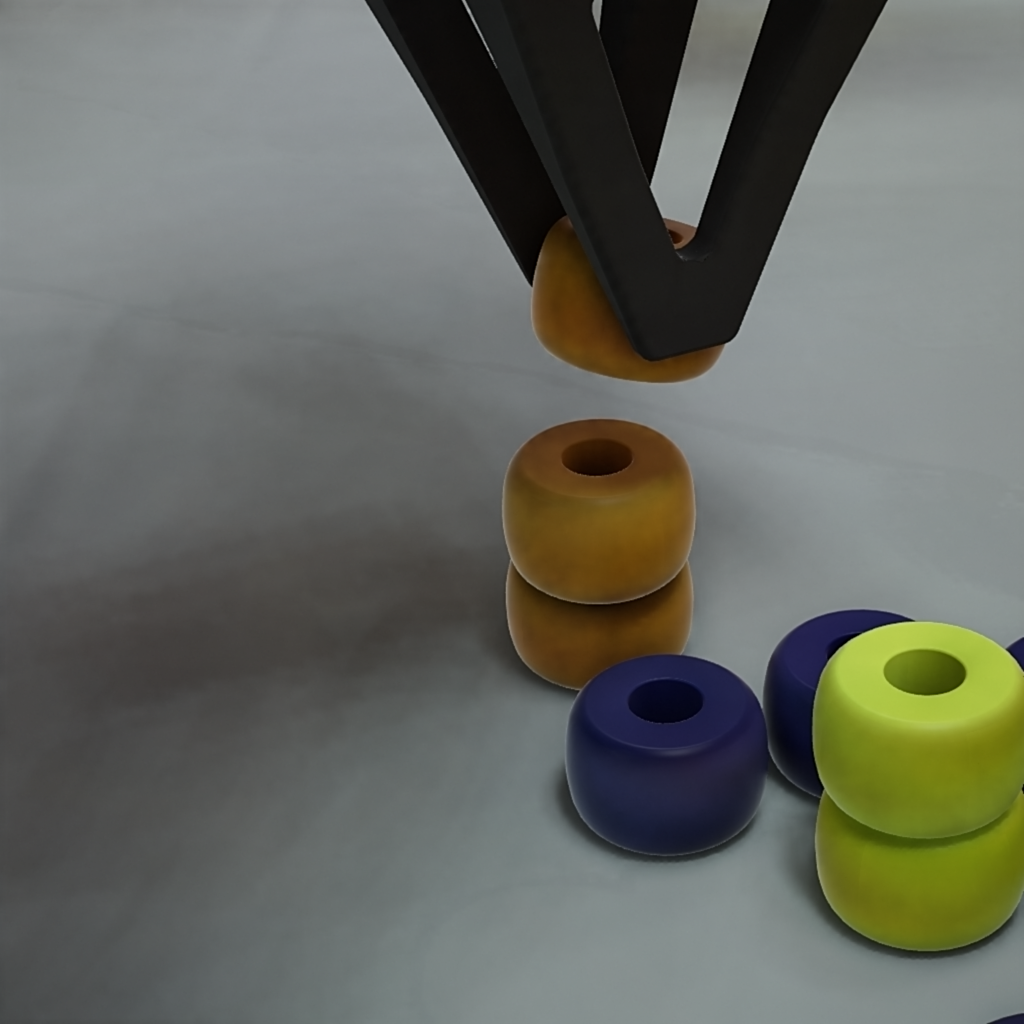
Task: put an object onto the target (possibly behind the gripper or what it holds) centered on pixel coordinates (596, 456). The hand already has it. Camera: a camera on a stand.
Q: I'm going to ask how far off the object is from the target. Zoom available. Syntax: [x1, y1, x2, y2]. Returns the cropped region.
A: [420, 200, 770, 550]
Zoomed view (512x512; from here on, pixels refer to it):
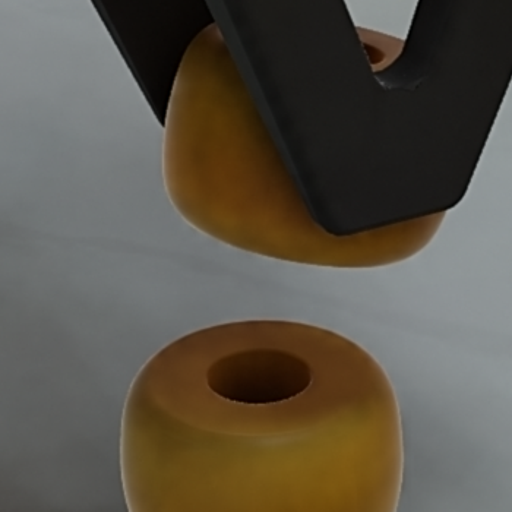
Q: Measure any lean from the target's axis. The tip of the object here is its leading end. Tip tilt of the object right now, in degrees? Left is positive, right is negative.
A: +12°
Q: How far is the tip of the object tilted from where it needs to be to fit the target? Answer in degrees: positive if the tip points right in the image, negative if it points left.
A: -12°
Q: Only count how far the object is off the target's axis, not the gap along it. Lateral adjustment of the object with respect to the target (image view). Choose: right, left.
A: Left
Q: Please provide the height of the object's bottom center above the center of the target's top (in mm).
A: 18.6 mm
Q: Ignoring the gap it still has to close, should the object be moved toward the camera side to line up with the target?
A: No
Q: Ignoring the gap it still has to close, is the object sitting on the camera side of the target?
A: Yes
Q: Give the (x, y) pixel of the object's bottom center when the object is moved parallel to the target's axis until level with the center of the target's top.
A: (300, 393)
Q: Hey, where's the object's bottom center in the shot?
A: (296, 229)
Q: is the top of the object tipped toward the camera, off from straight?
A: no
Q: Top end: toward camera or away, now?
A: away
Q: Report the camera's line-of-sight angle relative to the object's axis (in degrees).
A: 74°
